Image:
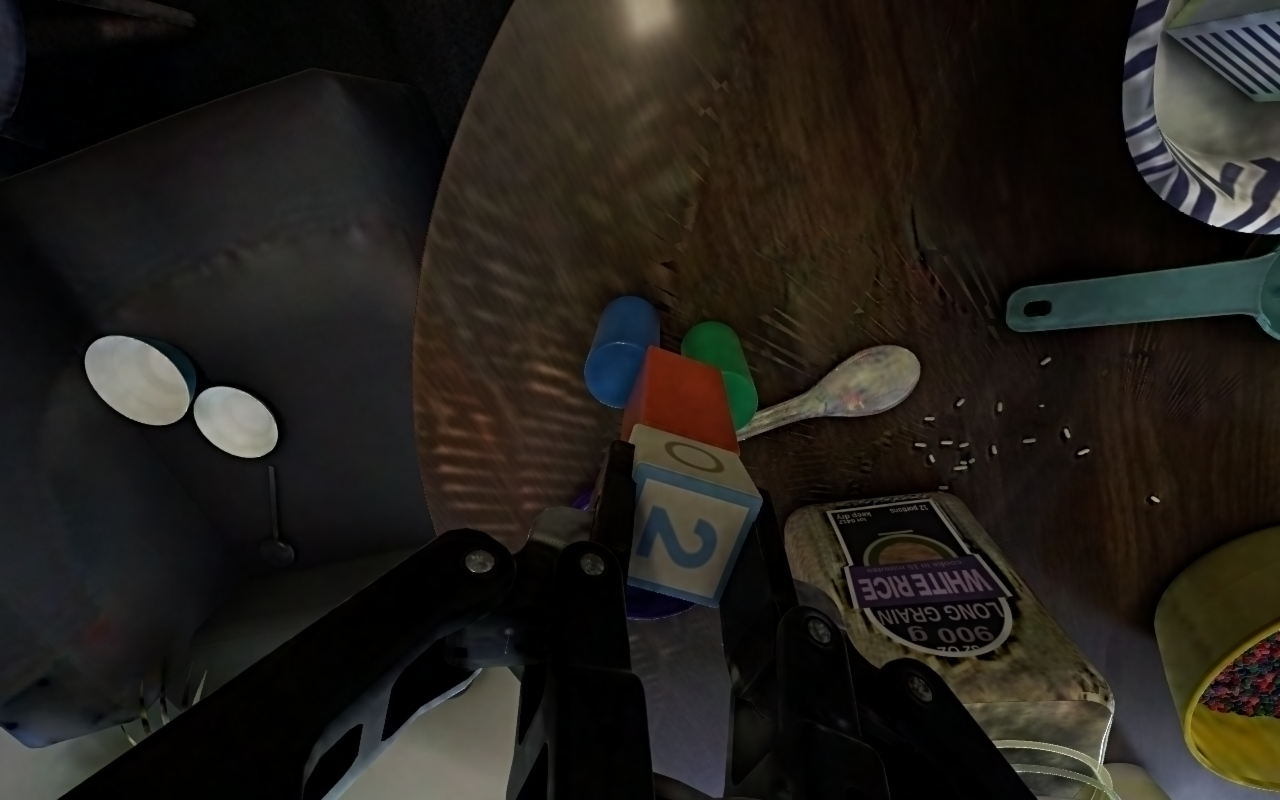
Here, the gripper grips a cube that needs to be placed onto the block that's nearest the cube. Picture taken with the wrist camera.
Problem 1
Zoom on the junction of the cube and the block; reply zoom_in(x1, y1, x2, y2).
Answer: zoom_in(490, 360, 790, 660)
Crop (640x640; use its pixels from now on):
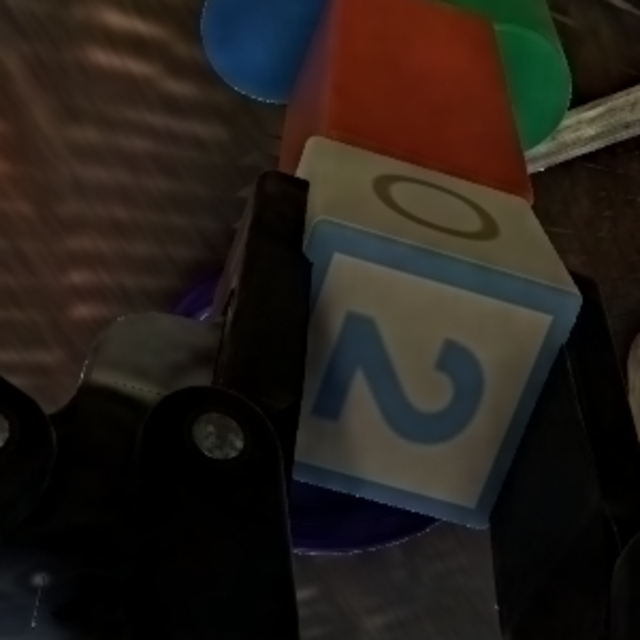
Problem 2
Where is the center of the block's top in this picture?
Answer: [394, 251]
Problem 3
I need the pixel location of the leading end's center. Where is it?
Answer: [382, 267]
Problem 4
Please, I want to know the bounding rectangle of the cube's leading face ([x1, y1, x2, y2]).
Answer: [239, 130, 529, 396]
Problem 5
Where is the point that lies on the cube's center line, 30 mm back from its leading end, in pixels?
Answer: [405, 381]
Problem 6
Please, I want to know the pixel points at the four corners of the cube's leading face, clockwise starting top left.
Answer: [309, 130], [529, 197], [451, 396], [239, 336]
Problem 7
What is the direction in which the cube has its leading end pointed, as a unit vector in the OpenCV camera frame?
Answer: [-0.03, -0.26, 0.97]
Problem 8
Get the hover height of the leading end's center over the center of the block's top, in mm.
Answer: 4.8 mm
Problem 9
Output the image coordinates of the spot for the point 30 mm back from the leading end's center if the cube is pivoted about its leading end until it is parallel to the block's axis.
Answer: [384, 431]
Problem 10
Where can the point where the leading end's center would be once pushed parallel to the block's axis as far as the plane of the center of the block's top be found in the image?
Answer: [382, 246]
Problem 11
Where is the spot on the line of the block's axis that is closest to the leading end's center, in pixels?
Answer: [394, 272]
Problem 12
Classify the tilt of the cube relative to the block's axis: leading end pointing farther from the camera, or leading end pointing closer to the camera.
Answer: farther
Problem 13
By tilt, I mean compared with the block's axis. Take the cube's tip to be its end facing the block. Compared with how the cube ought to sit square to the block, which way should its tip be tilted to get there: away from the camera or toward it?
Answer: Toward it
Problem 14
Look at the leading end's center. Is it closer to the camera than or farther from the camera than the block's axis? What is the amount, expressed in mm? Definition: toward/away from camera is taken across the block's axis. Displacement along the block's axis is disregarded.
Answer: closer, 0.8 mm
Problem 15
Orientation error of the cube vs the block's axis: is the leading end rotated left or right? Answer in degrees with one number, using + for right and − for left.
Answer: -5
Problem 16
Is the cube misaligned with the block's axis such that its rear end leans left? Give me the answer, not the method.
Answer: no
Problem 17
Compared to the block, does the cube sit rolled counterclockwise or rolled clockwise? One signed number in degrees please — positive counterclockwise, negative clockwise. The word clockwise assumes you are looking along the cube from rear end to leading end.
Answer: +1
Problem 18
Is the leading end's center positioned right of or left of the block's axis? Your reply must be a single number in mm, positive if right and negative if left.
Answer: -1.6
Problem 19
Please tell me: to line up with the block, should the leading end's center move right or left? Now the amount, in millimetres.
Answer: right, 1.6 mm
